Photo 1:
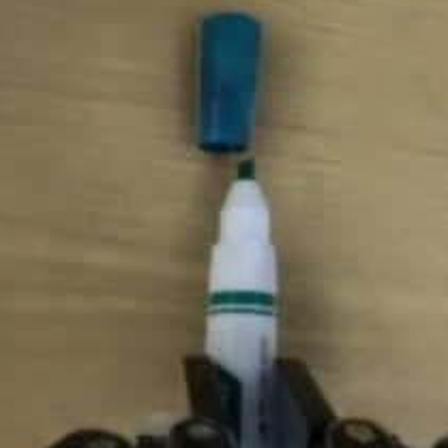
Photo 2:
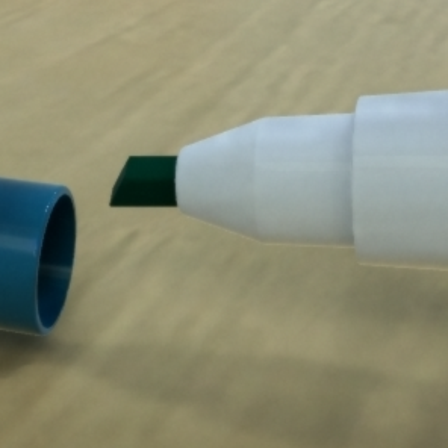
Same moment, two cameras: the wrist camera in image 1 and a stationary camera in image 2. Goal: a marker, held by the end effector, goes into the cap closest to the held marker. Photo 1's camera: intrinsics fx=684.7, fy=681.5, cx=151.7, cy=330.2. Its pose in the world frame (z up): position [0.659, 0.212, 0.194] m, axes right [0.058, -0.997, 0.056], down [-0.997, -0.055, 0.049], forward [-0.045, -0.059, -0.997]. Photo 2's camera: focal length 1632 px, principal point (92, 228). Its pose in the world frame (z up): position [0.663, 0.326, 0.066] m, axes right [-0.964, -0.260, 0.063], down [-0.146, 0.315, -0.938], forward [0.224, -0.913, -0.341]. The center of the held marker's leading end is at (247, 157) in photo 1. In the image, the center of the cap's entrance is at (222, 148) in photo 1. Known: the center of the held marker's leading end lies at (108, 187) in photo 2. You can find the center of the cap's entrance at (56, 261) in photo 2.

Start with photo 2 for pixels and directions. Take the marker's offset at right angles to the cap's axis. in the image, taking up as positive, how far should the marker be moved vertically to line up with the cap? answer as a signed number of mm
-7.7 mm

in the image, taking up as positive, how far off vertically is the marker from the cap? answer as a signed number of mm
+7.7 mm

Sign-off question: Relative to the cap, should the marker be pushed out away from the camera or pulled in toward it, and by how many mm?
In toward the camera, 3.3 mm
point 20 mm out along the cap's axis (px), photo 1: (218, 222)
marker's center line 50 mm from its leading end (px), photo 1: (242, 347)
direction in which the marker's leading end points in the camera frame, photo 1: [0.04, -0.99, 0.10]
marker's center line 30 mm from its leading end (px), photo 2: (421, 186)
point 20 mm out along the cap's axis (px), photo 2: (262, 290)
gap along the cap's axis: 3.3 mm
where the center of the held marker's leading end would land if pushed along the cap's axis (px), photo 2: (75, 183)
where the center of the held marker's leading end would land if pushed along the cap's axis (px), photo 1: (248, 144)

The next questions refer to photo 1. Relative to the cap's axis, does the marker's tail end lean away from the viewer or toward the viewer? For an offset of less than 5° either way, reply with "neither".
toward

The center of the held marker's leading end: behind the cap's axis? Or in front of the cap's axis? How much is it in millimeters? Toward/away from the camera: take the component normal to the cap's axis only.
in front, 5.1 mm

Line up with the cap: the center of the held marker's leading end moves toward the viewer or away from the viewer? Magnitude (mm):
away, 5.1 mm
